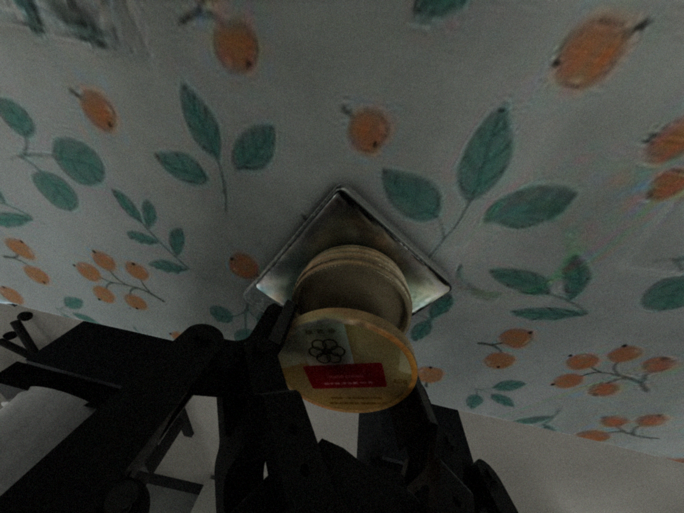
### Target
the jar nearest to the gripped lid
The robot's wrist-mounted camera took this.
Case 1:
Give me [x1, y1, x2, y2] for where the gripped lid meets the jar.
[220, 180, 470, 430]
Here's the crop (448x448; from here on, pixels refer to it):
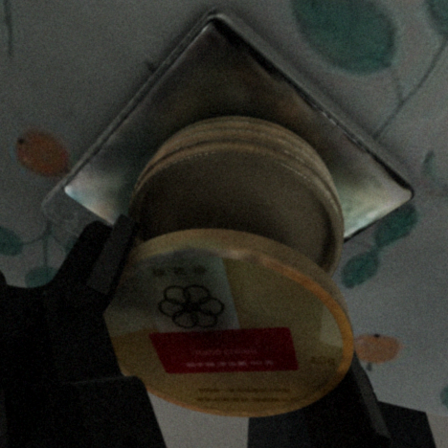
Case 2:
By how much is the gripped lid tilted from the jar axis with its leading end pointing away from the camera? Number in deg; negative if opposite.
+0.6
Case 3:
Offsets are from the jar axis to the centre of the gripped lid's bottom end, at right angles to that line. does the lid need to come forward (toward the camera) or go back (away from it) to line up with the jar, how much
forward, 12 mm
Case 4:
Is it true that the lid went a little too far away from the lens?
Yes
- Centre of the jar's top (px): (231, 244)
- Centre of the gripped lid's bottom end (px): (222, 323)
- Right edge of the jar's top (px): (341, 260)
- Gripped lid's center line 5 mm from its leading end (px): (220, 338)
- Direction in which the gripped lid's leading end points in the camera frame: [0.12, -0.47, 0.87]
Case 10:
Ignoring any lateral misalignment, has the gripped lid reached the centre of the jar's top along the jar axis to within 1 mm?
No
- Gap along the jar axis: 21 mm
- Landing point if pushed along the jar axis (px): (229, 271)
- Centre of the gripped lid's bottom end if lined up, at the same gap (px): (225, 295)
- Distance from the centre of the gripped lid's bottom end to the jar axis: 12 mm
